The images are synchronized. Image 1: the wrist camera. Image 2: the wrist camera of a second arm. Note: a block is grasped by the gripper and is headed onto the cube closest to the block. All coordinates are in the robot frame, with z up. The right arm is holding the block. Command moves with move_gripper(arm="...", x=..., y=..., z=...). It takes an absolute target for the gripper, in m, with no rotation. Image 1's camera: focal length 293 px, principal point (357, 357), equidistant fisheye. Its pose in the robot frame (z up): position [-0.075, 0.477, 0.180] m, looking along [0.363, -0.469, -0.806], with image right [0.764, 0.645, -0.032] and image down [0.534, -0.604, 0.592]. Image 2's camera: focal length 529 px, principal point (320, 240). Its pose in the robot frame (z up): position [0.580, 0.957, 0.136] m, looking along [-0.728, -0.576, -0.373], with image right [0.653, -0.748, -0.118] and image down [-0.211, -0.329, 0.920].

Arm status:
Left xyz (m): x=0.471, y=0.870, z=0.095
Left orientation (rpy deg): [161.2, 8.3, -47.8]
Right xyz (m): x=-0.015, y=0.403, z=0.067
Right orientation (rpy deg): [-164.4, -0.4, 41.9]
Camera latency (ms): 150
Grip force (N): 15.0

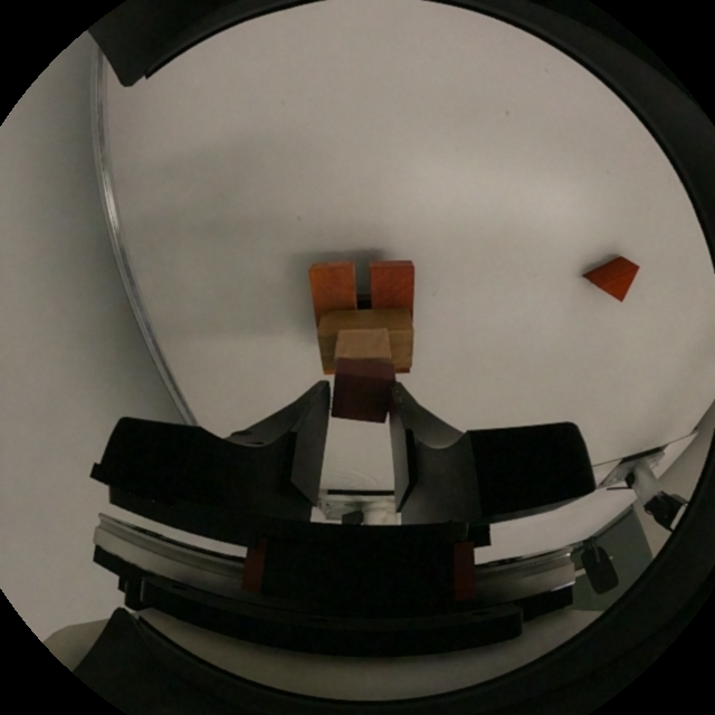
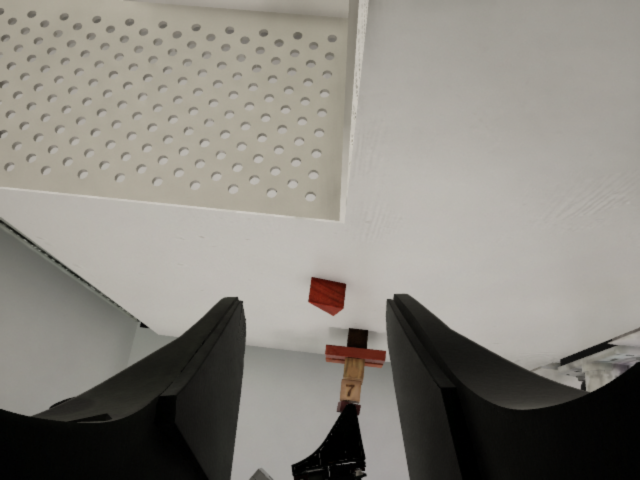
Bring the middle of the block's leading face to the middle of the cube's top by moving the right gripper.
move_gripper(arm="right", x=-0.015, y=0.403, z=0.065)
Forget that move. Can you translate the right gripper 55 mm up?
move_gripper(arm="right", x=-0.015, y=0.403, z=0.122)
